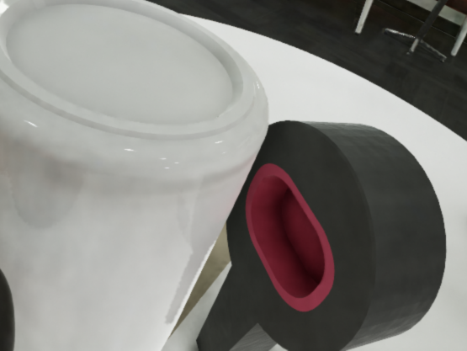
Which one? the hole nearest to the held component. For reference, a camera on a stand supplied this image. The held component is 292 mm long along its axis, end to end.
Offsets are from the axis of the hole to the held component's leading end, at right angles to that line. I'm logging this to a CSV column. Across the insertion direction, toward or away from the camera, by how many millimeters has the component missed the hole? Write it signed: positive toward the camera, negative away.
15.2
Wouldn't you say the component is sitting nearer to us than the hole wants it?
Yes
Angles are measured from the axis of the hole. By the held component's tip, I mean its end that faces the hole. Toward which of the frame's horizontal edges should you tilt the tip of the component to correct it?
Toward the bottom edge
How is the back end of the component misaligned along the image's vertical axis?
Tilted down
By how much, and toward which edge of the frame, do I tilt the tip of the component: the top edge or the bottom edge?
3° toward the bottom edge
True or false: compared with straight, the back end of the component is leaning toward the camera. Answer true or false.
false
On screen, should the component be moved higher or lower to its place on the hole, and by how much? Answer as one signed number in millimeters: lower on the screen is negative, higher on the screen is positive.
+10.8 mm
